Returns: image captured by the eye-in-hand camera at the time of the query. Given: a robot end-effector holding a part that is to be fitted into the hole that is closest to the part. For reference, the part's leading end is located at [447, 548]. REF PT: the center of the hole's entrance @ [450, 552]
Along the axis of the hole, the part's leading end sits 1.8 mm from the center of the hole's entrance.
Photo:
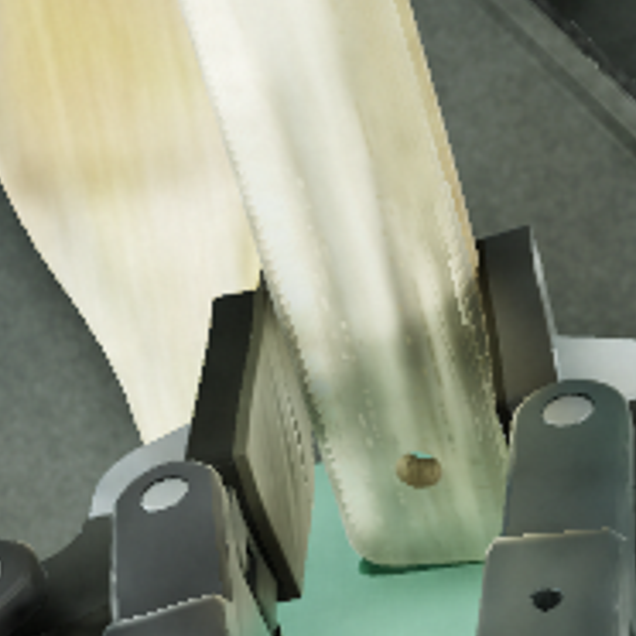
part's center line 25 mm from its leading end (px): [408, 421]
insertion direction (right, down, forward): [0.29, 0.87, 0.40]
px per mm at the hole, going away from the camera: 3.9
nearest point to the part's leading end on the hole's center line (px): [447, 542]
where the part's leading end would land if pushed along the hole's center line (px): [450, 558]
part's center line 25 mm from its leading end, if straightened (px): [397, 397]
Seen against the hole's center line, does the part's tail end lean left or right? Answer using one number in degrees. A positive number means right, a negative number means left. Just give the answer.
1
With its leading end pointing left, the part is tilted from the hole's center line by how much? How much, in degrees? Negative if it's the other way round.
1
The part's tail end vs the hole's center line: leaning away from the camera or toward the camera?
toward
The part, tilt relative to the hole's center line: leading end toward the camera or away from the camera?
away
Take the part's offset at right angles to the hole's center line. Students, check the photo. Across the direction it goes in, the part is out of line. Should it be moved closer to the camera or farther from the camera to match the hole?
Farther
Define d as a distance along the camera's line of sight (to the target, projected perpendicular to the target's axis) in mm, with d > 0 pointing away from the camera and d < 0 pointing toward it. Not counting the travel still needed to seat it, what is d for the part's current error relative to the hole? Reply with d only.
-1.5
